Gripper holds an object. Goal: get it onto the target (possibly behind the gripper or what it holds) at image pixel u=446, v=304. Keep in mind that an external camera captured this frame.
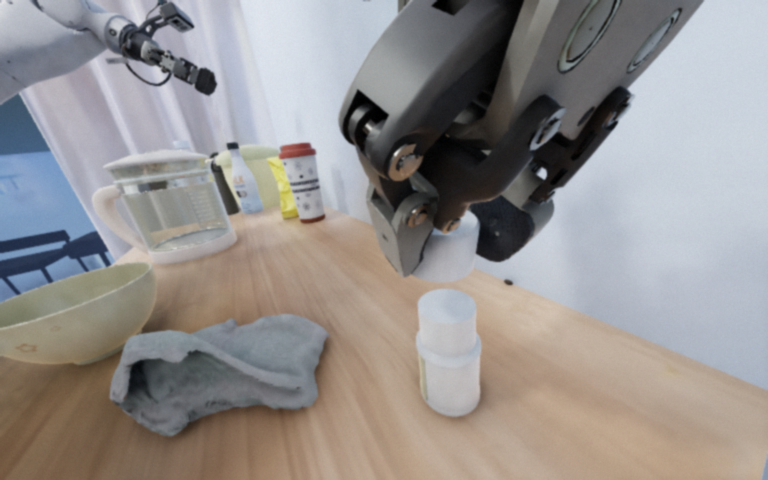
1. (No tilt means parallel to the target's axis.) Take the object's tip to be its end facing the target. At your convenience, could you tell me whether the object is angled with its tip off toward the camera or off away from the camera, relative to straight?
Away
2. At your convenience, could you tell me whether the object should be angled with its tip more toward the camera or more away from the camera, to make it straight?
Toward
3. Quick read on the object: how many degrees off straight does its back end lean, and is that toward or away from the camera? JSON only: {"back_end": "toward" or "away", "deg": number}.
{"back_end": "toward", "deg": 8}
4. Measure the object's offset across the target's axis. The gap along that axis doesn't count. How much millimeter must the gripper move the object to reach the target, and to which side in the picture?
4 mm to the right
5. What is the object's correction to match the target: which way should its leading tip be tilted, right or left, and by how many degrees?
Right, 5 degrees
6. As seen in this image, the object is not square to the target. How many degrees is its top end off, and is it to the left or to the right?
5 degrees, to the right
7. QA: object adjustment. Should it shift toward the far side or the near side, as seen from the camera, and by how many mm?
Far side, 2 mm
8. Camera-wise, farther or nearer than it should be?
Nearer
